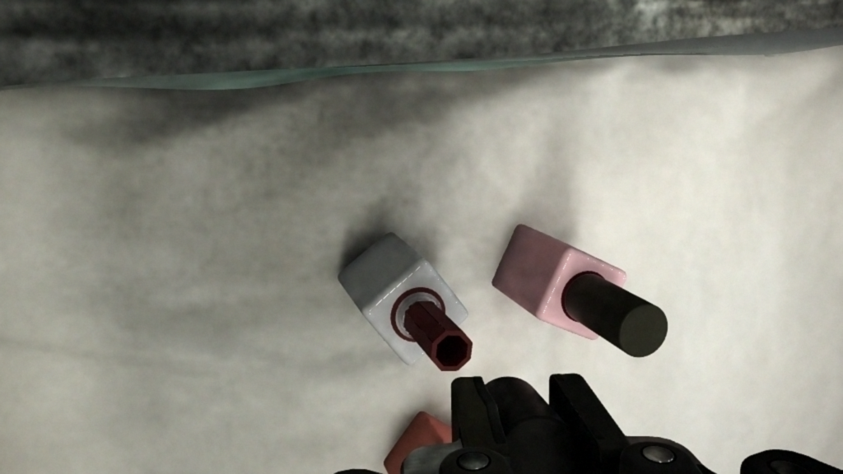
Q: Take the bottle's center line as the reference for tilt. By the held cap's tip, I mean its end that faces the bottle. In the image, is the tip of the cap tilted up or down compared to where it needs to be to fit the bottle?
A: down
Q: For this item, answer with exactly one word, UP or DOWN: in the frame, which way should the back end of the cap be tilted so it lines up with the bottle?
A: DOWN
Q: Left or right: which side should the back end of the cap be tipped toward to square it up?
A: Right
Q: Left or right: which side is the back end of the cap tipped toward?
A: Left
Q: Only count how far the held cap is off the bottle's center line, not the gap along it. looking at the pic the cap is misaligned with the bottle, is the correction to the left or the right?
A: to the left
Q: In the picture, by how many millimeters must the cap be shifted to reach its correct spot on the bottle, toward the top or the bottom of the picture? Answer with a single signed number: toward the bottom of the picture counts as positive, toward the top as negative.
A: -1.5 mm
